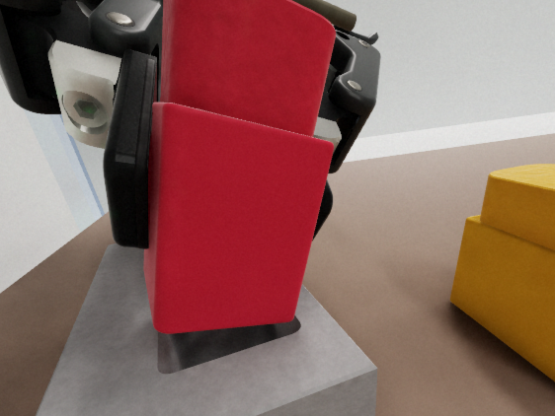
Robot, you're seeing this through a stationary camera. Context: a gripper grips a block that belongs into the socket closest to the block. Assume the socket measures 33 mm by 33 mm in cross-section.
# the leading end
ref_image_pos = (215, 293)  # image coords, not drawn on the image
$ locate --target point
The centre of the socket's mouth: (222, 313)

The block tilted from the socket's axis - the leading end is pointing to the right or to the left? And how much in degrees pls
Left, 18.5 degrees
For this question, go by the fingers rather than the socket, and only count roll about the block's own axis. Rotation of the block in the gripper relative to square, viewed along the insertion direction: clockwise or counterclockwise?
Counterclockwise
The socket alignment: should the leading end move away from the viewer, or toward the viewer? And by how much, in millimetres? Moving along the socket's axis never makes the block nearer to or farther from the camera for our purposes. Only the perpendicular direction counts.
Away, 1.5 mm
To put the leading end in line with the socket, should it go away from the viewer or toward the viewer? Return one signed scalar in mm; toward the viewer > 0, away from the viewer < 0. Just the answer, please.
-1.5
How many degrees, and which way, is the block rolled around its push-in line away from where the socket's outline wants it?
5.7° counterclockwise.
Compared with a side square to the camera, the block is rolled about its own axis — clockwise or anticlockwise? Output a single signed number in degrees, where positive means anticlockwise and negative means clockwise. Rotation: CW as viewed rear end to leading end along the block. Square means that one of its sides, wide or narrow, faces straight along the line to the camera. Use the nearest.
17.7
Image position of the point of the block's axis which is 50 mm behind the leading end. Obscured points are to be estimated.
(245, 50)
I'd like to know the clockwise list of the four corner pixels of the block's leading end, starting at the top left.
(142, 267), (252, 267), (298, 322), (154, 337)
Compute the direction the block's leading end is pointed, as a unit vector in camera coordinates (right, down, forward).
[-0.20, 0.89, 0.41]
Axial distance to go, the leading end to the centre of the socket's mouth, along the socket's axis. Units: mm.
7.3 mm
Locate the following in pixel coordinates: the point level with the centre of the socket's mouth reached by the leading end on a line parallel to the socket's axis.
(222, 317)
